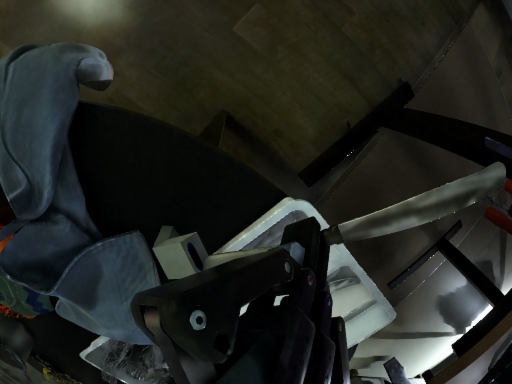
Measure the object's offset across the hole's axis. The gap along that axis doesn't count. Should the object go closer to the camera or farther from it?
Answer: Closer

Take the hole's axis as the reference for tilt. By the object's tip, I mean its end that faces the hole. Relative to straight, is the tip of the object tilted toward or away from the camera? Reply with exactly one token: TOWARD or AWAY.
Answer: TOWARD

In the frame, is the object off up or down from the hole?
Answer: down

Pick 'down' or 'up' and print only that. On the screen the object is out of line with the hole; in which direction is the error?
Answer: down

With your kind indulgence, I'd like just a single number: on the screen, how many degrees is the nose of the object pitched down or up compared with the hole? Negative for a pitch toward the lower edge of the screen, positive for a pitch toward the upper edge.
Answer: -4°

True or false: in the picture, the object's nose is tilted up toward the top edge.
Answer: False
